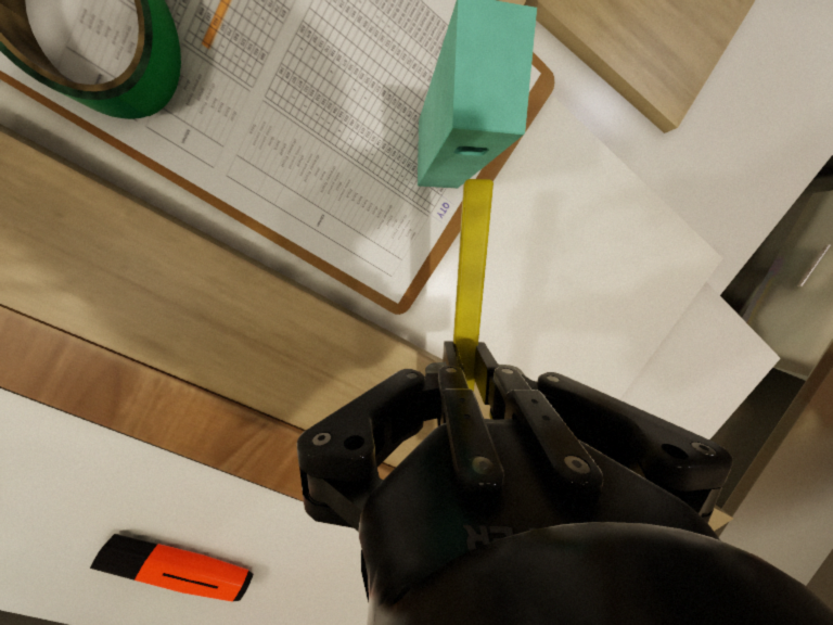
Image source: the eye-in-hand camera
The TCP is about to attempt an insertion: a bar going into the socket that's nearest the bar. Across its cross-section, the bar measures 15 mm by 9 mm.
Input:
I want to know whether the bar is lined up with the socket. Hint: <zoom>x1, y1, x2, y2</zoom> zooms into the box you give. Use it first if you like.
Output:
<zoom>370, 110, 580, 320</zoom>
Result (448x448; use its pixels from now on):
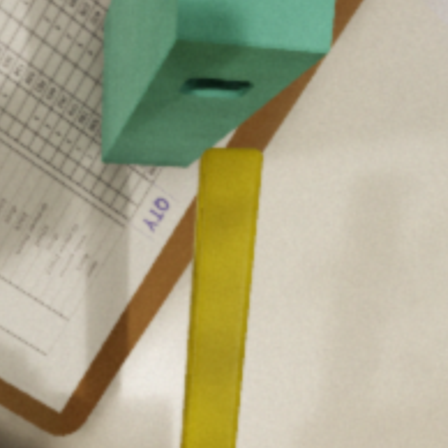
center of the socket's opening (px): (215, 88)
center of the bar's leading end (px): (231, 149)
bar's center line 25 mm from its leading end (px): (222, 255)
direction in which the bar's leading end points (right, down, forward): [0.02, -0.96, -0.27]
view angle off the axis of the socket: 71°
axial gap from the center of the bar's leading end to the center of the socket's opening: 13.4 mm
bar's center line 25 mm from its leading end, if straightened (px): (224, 255)
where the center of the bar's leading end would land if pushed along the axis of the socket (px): (235, 90)
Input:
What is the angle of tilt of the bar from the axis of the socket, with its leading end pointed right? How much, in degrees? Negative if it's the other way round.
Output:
1
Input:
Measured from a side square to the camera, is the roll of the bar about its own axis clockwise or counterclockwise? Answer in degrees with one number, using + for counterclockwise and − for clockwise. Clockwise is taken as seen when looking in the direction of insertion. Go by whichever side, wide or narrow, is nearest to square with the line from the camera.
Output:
-10
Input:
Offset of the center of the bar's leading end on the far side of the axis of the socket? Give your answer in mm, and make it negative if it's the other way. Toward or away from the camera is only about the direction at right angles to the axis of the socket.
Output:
1.8
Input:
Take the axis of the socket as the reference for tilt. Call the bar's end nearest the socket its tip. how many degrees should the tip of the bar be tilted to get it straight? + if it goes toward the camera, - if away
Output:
-3°
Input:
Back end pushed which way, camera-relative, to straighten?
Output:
Toward the camera.
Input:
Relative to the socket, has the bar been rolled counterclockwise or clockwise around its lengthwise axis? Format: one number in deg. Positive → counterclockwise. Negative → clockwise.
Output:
10
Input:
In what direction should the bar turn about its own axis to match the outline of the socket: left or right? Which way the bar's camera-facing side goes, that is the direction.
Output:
right
